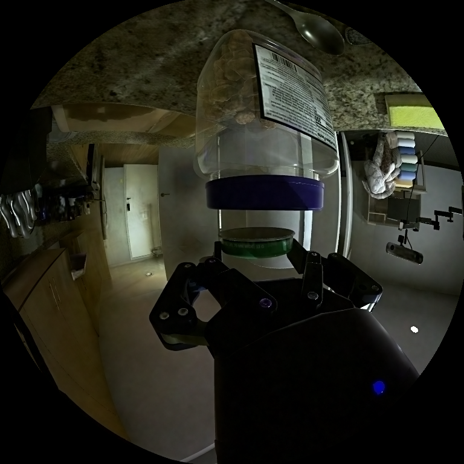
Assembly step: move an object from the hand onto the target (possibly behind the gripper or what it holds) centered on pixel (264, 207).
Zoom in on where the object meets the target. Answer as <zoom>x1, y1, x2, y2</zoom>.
<zoom>120, 100, 360, 340</zoom>
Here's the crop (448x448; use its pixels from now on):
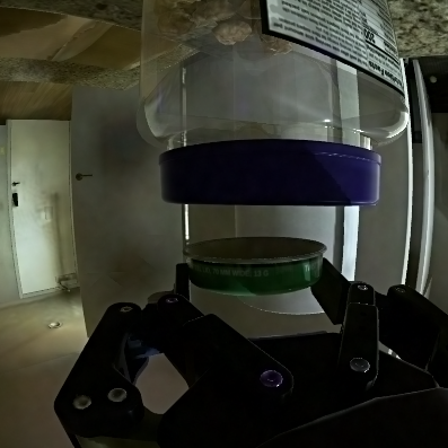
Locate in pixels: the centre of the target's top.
(270, 200)
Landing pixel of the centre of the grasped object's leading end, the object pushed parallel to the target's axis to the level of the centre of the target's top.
(254, 201)
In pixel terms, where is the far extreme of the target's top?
(268, 198)
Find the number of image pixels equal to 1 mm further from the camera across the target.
0.1
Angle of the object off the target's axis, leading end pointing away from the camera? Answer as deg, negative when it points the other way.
1
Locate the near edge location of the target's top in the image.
(274, 206)
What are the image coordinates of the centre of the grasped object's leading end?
(254, 245)
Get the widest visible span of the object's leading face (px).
144
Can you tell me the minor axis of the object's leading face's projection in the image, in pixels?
23
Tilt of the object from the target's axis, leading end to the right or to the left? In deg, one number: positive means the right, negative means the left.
-2
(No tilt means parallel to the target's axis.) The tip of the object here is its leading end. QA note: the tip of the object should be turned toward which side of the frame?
Right
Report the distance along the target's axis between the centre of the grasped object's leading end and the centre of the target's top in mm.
22.9 mm
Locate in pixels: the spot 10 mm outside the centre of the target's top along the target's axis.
(270, 219)
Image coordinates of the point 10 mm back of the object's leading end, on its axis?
(254, 264)
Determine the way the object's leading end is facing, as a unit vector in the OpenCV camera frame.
[-0.04, -0.99, -0.15]
